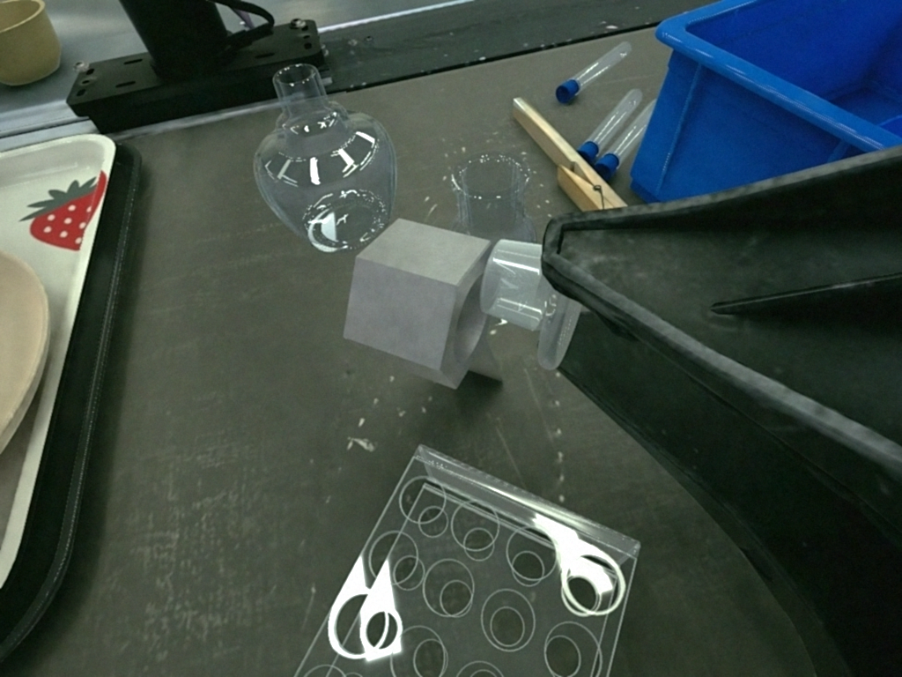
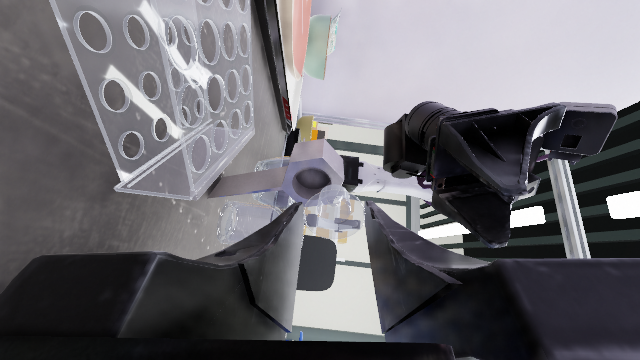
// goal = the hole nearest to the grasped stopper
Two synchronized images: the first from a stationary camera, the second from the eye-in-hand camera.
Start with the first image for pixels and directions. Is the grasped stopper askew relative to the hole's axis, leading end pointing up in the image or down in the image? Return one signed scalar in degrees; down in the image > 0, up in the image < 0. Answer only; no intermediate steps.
+1

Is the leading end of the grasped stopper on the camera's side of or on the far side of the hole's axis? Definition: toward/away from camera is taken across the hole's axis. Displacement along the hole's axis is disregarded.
camera's side

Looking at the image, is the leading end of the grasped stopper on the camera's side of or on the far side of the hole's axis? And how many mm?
10.6 mm to the camera's side

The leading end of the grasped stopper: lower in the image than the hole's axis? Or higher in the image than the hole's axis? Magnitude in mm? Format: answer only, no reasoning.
12.9 mm higher

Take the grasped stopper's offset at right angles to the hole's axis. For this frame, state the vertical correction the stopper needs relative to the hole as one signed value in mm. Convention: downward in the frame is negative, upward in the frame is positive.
-12.9 mm

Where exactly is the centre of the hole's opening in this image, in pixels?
(473,318)

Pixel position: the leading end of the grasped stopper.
(494,276)

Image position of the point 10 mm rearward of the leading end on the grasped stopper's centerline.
(530,285)

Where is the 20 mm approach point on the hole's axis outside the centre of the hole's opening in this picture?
(538,338)

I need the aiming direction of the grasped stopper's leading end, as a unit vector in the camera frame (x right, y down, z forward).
[-0.91, -0.28, 0.32]

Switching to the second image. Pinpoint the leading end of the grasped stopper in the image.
(333,196)

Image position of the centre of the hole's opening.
(311,184)

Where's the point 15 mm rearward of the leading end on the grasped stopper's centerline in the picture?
(334,210)

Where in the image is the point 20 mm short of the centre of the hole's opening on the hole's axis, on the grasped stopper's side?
(309,202)

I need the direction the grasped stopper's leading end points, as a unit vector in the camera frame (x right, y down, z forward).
[0.04, -0.55, 0.83]

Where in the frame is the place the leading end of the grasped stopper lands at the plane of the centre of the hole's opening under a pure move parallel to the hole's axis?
(333,191)

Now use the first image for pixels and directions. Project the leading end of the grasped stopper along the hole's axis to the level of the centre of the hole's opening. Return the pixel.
(476,271)

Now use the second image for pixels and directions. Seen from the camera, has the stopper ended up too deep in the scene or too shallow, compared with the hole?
Too deep
